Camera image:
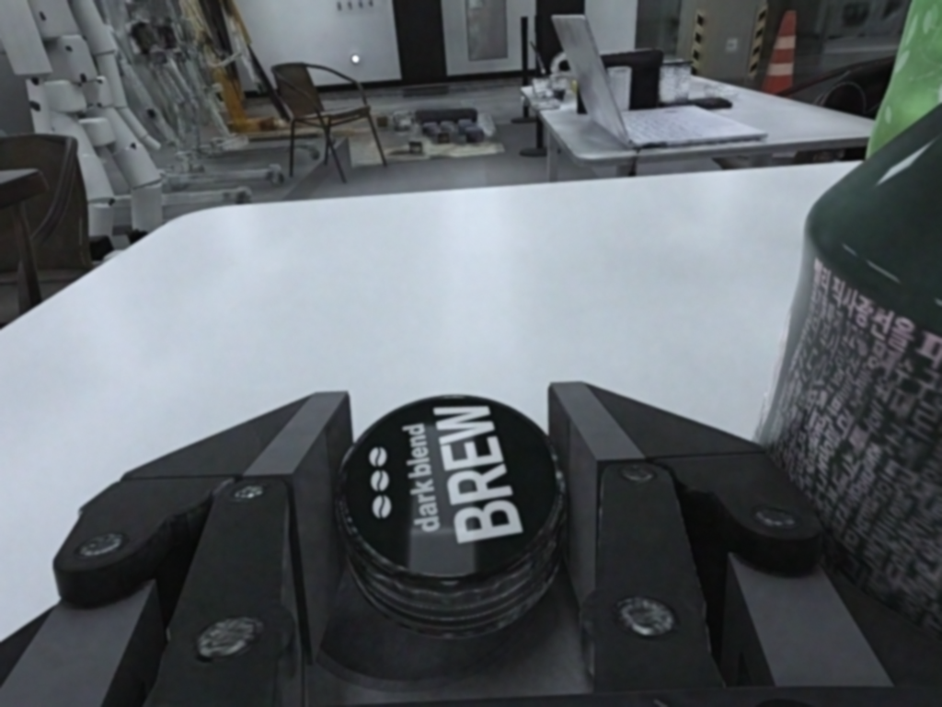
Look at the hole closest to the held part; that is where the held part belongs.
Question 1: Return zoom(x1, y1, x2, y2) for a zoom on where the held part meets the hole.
zoom(110, 147, 670, 707)
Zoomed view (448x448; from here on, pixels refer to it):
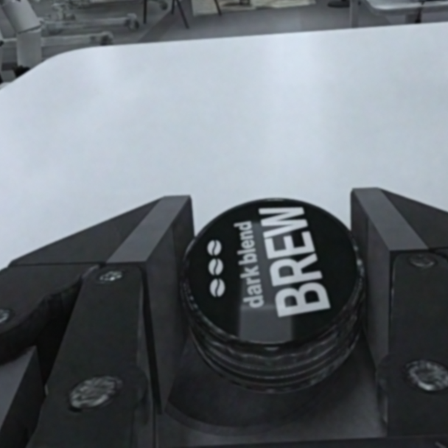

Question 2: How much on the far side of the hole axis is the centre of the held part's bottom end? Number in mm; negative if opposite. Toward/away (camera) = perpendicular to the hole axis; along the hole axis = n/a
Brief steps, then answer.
Lower end at (276, 308), hole at (247, 333)
Gap along the axis ≈ 8.2 mm
Pushed straight in, it lands at (279, 333)
Its miss has a component of 5.4 px closer to the camera
Scale that way ≈ 3.42 px/mm
Offset = 5.4 / 3.42 = 1.6 mm
=> -1.6

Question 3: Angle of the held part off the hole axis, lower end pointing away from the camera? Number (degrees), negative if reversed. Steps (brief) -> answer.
Lower end at (276, 308)
10 mm back along its center line: (274, 283)
If it were straight, that would be at (272, 275)
The difference has a component of 7.4 px closer to the camera
At about 3.31 px/mm, that's 7.4 / 3.31 = 2.2 mm
Its rear end leans asin(2.2 / 10) = 13° that way, so its lower end points farther from the camera
=> 13

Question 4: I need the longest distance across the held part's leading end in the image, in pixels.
170

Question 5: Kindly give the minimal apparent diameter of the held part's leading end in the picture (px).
154

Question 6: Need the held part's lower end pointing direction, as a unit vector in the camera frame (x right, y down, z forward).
[0.03, 0.74, 0.67]
